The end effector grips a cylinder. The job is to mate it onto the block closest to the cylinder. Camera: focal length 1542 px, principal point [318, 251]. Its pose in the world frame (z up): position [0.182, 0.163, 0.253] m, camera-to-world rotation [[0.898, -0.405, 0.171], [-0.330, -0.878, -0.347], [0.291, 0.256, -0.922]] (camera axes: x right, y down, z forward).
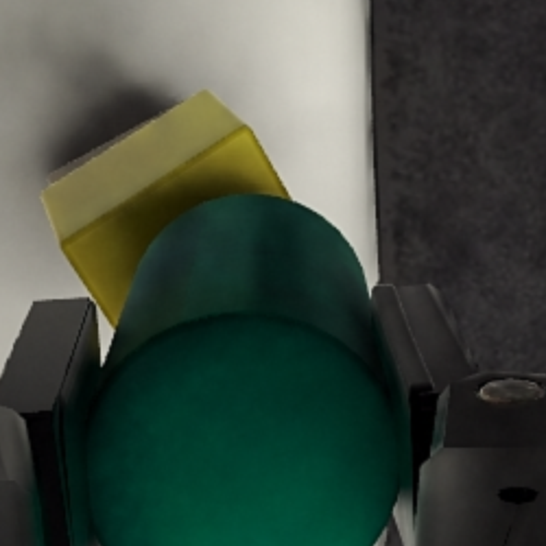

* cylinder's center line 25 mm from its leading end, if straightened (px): [304, 372]
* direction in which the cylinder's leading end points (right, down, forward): [-0.04, -0.25, 0.97]
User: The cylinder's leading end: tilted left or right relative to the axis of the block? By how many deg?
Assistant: 14° right
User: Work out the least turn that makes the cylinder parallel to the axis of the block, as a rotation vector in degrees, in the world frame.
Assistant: [6, 13, 0]
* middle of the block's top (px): [208, 272]
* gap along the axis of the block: 11.7 mm
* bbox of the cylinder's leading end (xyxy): [129, 192, 368, 419]
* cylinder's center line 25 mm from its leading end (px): [249, 372]
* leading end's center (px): [249, 308]
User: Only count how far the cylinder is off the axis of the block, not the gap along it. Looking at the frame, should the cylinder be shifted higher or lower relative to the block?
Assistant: Higher
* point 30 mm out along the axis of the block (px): [266, 341]
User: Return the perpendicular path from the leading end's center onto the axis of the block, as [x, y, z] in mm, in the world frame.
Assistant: [-1.8, 2.5, 0.0]
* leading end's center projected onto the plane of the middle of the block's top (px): [227, 283]
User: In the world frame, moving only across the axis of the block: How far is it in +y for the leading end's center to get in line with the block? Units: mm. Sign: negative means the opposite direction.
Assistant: +2.5
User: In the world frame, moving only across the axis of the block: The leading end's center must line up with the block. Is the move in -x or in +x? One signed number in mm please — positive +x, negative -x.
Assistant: -1.8
